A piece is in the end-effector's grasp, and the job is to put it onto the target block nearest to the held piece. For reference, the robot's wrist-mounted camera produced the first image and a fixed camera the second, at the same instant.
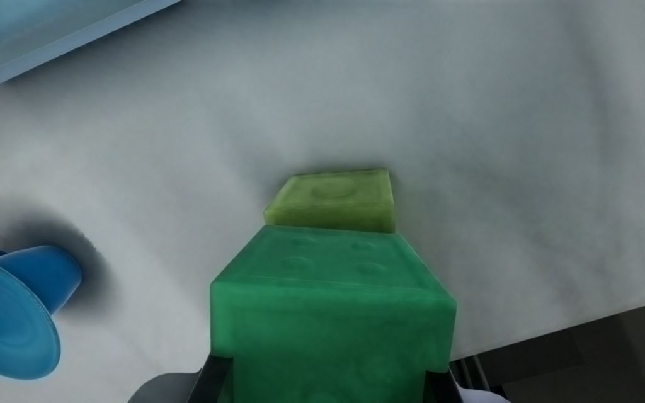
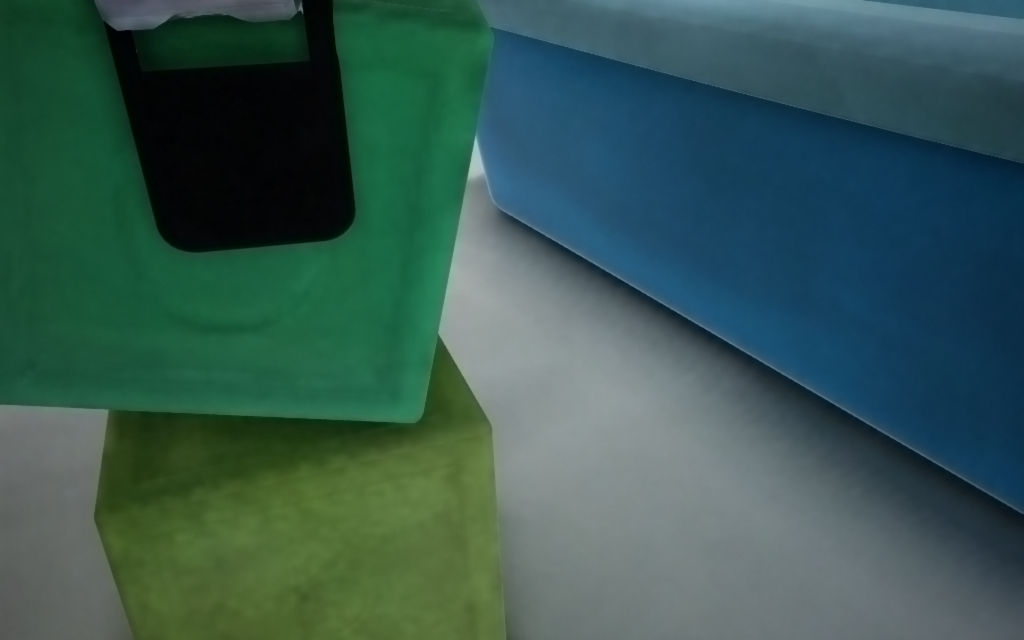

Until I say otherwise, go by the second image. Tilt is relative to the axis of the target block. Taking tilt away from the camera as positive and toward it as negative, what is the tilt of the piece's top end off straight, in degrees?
-8°
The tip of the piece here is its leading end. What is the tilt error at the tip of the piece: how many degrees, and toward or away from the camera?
8° away from the camera
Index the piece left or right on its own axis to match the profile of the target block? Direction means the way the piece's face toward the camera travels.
Right
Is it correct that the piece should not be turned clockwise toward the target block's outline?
Yes
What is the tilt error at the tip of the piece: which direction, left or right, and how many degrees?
Left, 12°
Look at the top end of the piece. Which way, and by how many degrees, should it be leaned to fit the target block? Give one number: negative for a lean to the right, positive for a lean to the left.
+12°
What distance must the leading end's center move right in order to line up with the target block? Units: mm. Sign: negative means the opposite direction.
5.1
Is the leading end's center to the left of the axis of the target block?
Yes
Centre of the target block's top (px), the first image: (332, 265)
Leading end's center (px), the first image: (328, 293)
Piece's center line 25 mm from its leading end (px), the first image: (327, 329)
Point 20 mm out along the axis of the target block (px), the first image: (326, 295)
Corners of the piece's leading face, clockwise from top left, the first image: (263, 223), (403, 233), (389, 358), (259, 347)
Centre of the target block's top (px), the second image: (284, 372)
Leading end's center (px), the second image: (236, 309)
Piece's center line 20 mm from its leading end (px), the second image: (241, 191)
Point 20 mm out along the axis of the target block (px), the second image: (262, 259)
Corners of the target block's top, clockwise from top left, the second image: (115, 332), (409, 279), (495, 423), (89, 516)
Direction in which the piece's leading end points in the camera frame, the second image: [-0.19, 0.84, 0.51]
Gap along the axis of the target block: 12.2 mm
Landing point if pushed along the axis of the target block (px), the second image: (251, 377)
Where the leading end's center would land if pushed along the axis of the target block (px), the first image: (332, 275)
